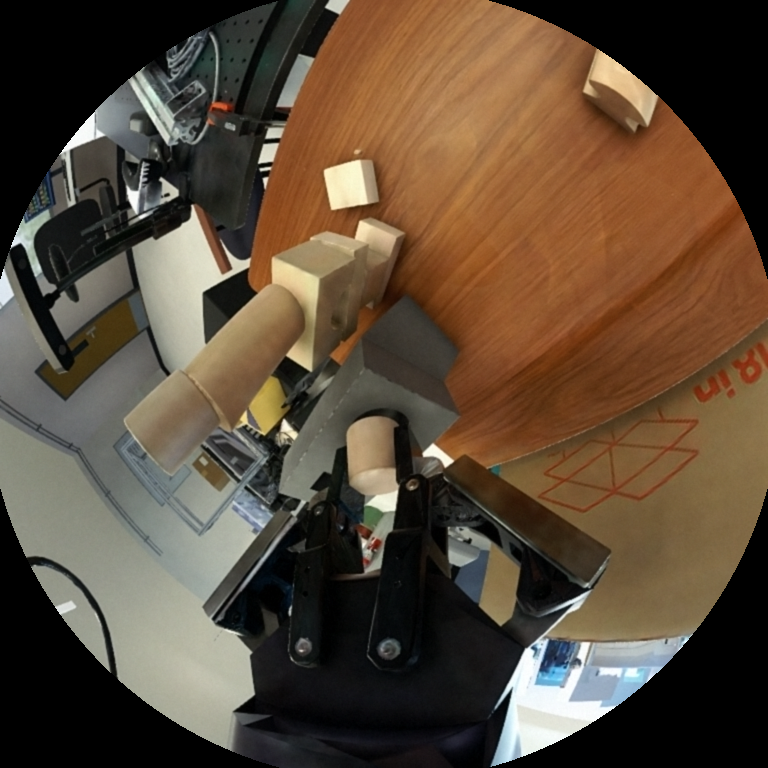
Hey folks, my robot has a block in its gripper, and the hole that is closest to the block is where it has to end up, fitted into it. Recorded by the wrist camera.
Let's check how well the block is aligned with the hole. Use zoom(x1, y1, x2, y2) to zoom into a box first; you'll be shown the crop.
zoom(300, 370, 420, 490)
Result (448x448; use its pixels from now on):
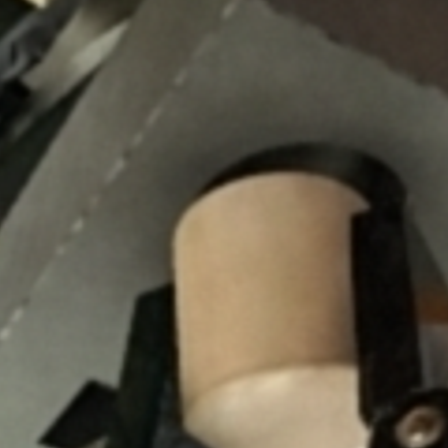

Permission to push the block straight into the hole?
No. Tilt the block's back end 8 degrees toward the viewer, pivoting on its leading end. Move the block 4 mm to the right and 2 mm away from the viewer. Then slide it straight in.

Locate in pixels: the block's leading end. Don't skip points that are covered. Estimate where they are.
(274, 235)

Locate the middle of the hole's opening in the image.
(300, 230)

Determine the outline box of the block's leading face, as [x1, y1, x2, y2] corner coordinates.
[174, 170, 374, 292]

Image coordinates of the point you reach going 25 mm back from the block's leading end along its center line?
(295, 389)

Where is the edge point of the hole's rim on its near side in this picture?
(290, 143)

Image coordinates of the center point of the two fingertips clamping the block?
(296, 295)

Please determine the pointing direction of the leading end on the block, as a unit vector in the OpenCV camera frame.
[-0.13, -0.68, 0.72]

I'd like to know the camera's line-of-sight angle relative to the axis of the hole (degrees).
45 degrees

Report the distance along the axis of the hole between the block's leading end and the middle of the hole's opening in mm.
3 mm

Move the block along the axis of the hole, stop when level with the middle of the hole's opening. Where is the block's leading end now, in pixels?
(273, 222)

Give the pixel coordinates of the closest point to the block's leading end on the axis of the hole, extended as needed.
(302, 243)

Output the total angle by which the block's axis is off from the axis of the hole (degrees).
8 degrees
